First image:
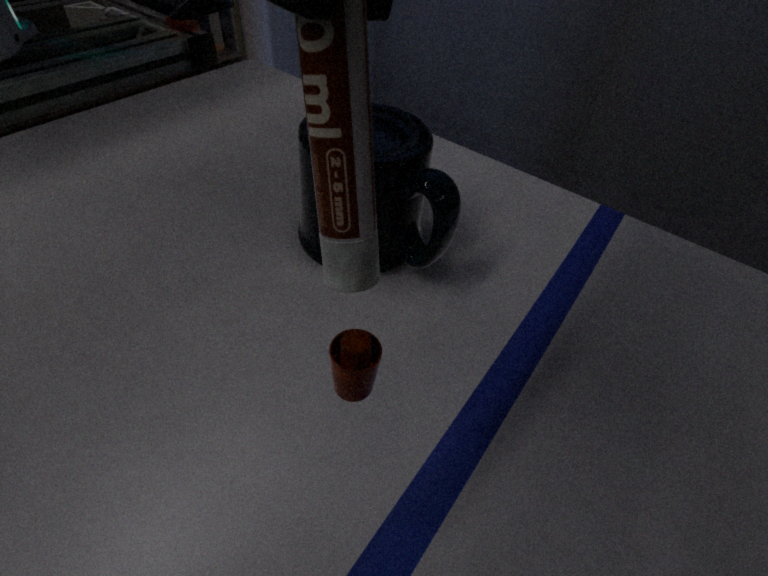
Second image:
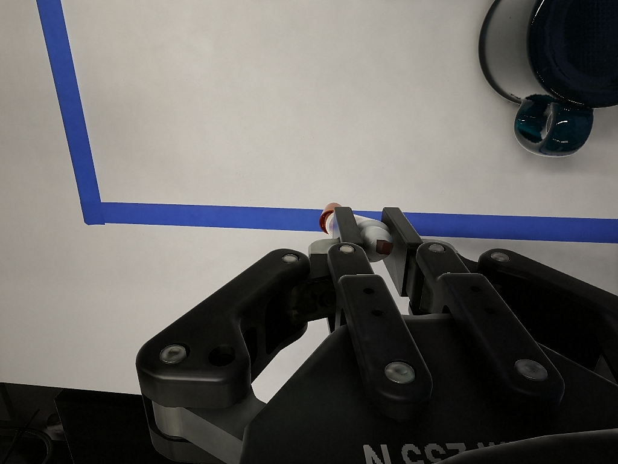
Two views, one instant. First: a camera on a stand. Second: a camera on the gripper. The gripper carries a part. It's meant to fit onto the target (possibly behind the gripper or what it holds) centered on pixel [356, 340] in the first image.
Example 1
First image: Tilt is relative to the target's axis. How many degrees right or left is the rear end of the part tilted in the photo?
7° left.

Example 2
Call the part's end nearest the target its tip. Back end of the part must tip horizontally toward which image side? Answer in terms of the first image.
Right

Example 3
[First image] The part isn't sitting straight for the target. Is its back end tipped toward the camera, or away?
Away

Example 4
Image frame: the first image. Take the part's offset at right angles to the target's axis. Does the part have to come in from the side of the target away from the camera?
Yes

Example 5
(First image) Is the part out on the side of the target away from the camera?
Yes

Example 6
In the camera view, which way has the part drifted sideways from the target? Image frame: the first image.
To the left

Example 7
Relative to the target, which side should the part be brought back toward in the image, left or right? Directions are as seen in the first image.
Right
